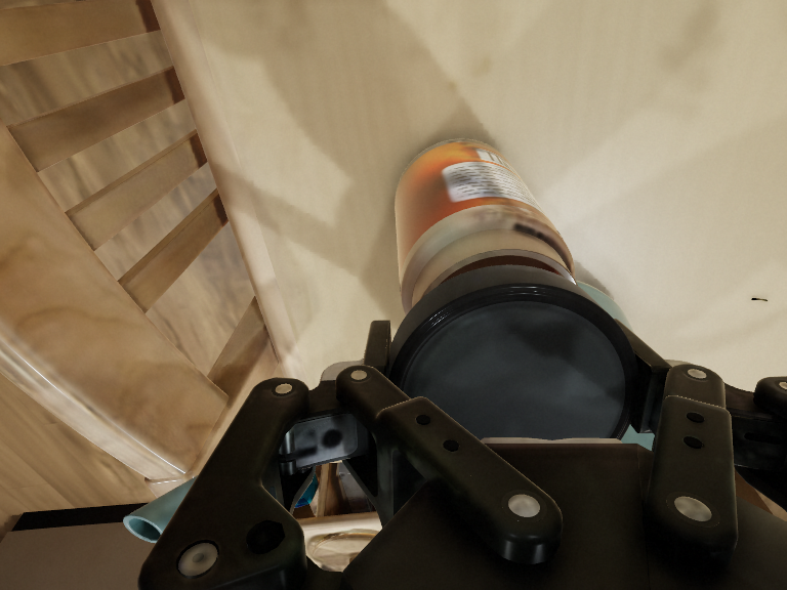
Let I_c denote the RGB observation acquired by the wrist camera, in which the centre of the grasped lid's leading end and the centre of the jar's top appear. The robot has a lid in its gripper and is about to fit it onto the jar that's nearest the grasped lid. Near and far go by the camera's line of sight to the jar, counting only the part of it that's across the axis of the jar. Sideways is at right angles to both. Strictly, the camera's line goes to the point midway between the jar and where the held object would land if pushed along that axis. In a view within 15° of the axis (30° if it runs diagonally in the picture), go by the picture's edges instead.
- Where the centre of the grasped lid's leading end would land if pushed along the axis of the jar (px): [480, 309]

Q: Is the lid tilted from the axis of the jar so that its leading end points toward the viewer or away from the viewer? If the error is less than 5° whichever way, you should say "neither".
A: Away

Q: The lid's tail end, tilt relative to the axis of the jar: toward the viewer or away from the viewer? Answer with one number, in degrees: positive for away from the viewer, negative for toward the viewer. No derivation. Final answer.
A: -14.5
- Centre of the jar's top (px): [497, 321]
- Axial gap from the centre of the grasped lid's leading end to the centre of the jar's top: 34.5 mm
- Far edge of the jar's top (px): [514, 377]
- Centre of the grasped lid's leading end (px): [499, 373]
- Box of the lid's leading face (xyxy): [386, 264, 614, 464]
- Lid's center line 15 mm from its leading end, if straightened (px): [510, 408]
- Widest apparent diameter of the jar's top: 171 px
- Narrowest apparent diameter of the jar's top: 128 px

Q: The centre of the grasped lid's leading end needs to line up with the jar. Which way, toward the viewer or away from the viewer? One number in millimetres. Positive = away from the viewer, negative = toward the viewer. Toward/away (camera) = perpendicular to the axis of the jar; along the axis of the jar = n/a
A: 8.2
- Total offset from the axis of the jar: 9.4 mm
